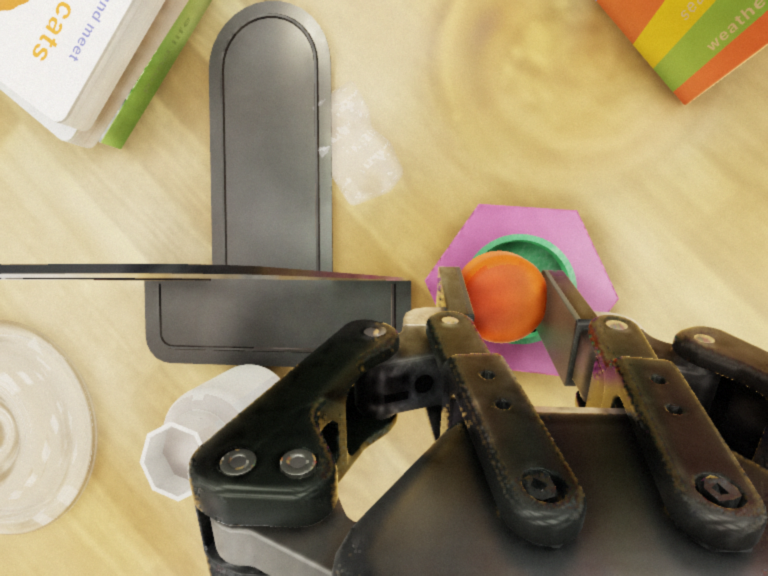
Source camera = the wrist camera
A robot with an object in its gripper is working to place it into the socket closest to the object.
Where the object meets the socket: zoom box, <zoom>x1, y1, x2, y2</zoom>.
<zoom>400, 190, 650, 440</zoom>
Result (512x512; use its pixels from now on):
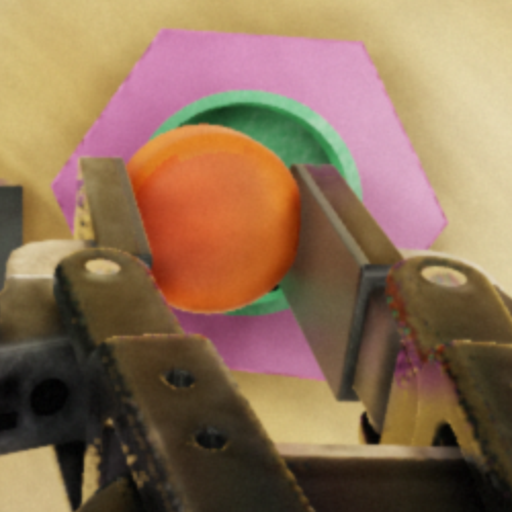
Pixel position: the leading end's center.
(197, 210)
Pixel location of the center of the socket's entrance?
(243, 203)
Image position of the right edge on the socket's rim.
(349, 204)
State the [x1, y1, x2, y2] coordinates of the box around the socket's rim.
[140, 102, 349, 304]
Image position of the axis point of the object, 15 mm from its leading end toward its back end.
(219, 232)
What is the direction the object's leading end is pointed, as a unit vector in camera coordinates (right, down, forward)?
[0.00, -0.22, 0.98]
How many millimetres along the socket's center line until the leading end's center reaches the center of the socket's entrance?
Can't tell exactly from nearly end-on: probably 0 to 17 mm. A look from the side would help.
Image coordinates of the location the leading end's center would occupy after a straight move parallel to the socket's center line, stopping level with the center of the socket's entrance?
(195, 208)
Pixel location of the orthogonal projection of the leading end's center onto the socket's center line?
(247, 205)
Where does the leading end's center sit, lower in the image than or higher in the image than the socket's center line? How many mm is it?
Lower, 0.9 mm
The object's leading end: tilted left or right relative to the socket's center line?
Left
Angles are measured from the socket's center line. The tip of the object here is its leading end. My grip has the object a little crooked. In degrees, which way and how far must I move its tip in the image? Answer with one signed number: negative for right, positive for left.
-10°
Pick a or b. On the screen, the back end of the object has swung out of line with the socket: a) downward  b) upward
a
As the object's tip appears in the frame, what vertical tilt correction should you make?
Tip tilted down
